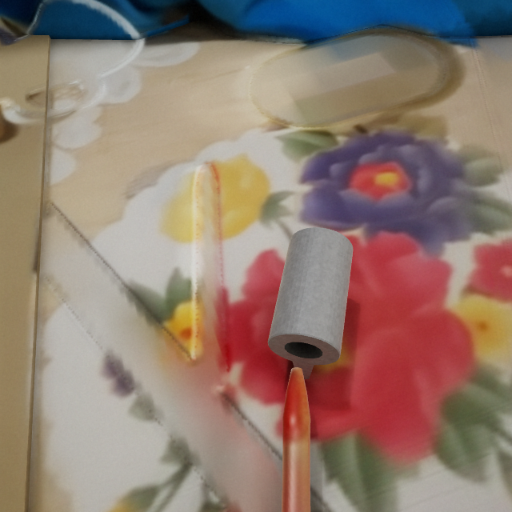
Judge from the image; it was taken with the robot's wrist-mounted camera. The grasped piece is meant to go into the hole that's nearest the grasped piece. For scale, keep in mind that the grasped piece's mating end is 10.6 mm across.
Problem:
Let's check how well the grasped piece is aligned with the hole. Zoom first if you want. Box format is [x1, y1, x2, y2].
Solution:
[220, 290, 380, 450]
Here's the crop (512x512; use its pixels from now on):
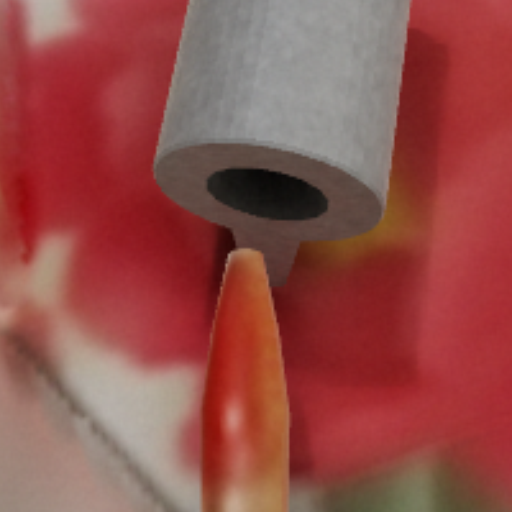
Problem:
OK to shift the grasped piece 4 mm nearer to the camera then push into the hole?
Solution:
Not yet. Swing the grasped piece's back end 9 deg to the left, pivoting on its leading end. Then make that move, and slide it straight in.
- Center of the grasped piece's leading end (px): (245, 255)
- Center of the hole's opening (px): (266, 194)
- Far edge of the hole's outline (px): (262, 217)
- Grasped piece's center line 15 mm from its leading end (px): (245, 374)
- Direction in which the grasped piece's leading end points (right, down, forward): [0.06, -0.81, 0.58]
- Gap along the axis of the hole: 7 mm
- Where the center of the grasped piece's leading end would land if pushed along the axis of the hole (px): (254, 205)
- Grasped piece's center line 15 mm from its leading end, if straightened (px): (225, 373)
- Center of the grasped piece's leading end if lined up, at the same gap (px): (258, 245)
